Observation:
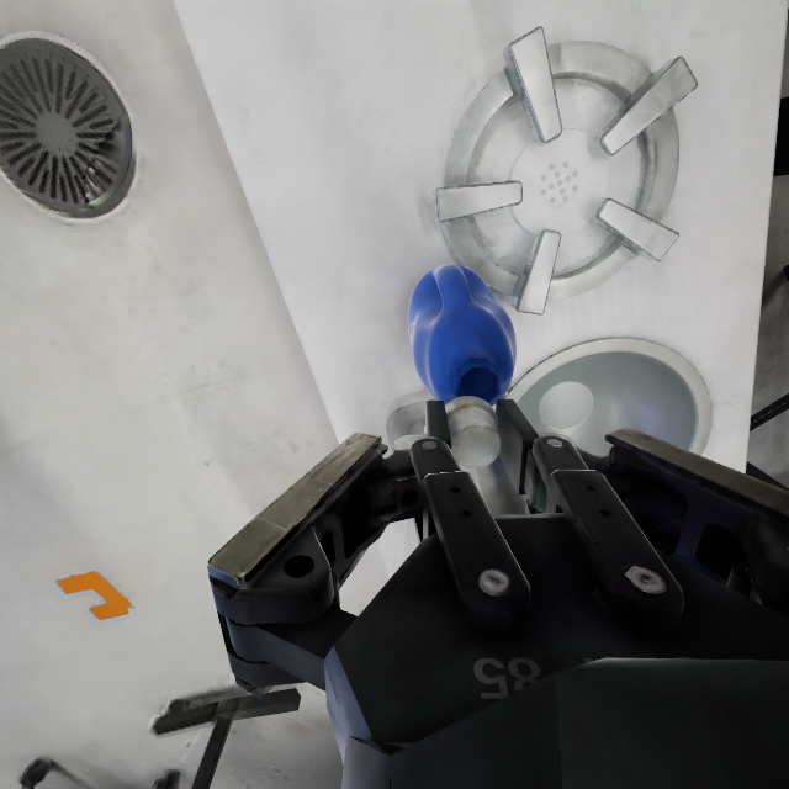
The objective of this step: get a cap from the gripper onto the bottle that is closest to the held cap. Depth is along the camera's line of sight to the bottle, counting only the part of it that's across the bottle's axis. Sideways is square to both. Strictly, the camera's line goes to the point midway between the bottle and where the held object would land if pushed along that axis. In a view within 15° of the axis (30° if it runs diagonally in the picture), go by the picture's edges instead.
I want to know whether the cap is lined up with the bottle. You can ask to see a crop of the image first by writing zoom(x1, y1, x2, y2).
zoom(360, 330, 560, 530)
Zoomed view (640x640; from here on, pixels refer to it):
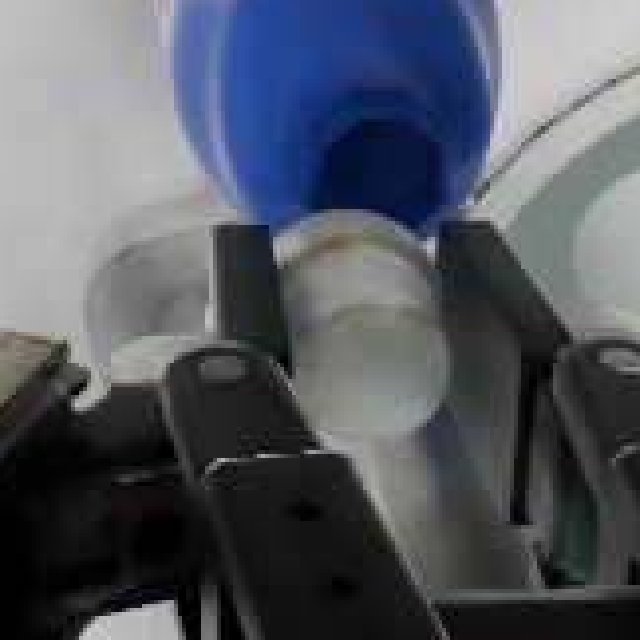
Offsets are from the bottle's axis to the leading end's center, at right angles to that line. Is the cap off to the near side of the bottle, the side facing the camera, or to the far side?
far
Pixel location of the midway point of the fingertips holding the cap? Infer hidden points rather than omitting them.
[348, 291]
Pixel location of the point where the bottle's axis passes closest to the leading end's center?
[386, 185]
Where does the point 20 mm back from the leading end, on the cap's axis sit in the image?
[365, 360]
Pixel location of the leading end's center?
[342, 293]
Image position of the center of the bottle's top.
[381, 175]
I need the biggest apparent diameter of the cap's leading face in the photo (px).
187 px
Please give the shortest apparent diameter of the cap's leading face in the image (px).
168 px
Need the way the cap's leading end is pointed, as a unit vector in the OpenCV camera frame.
[0.02, -0.34, 0.94]
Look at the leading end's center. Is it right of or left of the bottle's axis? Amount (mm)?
left, 10.4 mm
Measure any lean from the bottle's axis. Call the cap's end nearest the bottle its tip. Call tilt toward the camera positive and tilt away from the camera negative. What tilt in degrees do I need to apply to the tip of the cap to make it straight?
+4°
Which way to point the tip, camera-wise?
Toward the camera.
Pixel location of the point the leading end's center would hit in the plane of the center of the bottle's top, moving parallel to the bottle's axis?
[338, 282]
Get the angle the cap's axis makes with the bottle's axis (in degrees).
4 degrees
